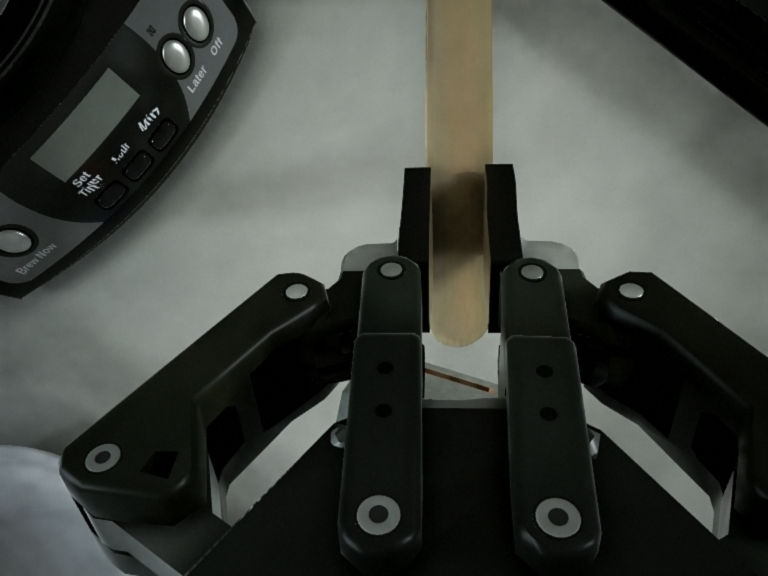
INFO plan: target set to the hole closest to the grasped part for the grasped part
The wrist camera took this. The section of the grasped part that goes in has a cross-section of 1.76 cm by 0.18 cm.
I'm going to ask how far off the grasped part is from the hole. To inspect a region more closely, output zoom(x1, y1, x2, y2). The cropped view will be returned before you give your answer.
zoom(320, 90, 680, 450)
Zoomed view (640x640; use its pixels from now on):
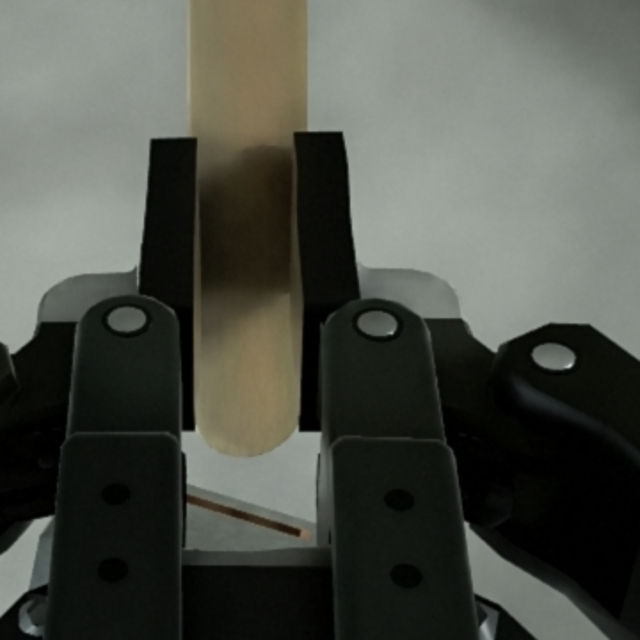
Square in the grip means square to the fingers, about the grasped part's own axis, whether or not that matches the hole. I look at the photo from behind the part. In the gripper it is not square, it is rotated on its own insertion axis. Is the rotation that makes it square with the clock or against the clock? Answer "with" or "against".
with
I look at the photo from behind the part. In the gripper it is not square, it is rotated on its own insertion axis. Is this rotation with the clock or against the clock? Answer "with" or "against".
against
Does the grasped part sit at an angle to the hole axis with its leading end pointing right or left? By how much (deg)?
right, 13°
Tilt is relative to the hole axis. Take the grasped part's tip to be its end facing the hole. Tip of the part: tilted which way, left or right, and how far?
13° to the right
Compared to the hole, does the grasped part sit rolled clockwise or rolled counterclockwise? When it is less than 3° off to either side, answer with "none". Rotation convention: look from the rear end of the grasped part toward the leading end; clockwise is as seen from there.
counterclockwise
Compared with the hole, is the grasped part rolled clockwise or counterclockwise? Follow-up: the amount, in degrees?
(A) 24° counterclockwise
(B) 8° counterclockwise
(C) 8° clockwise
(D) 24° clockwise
A
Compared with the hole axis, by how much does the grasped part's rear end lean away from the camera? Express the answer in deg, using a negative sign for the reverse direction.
-6
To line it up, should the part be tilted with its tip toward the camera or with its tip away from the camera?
Tilt it 6° with its tip toward the camera.
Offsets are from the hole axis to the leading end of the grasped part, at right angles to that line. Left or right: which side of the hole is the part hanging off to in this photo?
left
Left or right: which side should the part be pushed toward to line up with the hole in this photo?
right
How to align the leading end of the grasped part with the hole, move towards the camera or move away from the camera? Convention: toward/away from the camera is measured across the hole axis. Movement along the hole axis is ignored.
towards
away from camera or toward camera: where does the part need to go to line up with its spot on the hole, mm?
toward camera, 11 mm
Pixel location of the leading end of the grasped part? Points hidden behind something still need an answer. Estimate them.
(248, 455)
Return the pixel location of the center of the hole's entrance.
(241, 515)
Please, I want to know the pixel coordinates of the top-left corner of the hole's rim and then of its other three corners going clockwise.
(185, 493), (301, 529), (299, 537), (181, 501)
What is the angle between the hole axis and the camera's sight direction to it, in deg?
62°
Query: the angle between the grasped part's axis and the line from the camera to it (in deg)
60°
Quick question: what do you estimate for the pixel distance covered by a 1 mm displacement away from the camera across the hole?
3.1
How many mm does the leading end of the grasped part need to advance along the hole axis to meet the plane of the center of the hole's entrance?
5 mm
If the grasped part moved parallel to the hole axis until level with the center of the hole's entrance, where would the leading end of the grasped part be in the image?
(241, 481)
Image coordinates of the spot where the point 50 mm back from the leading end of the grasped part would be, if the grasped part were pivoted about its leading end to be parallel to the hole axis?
(330, 150)
